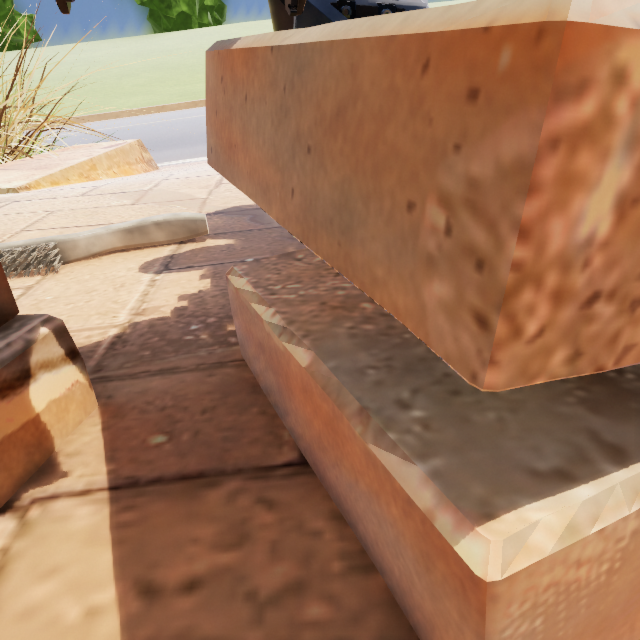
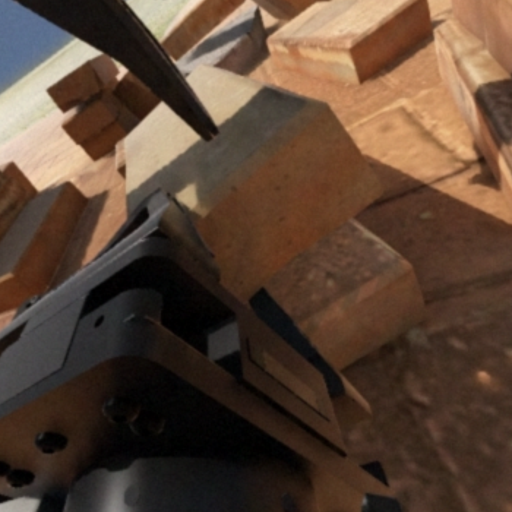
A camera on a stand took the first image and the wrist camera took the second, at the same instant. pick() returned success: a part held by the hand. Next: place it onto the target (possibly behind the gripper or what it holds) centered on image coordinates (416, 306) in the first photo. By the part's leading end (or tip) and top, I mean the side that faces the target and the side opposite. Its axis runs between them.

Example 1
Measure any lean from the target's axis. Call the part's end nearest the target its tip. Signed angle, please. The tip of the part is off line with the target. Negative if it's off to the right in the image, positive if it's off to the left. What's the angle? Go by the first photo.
10°
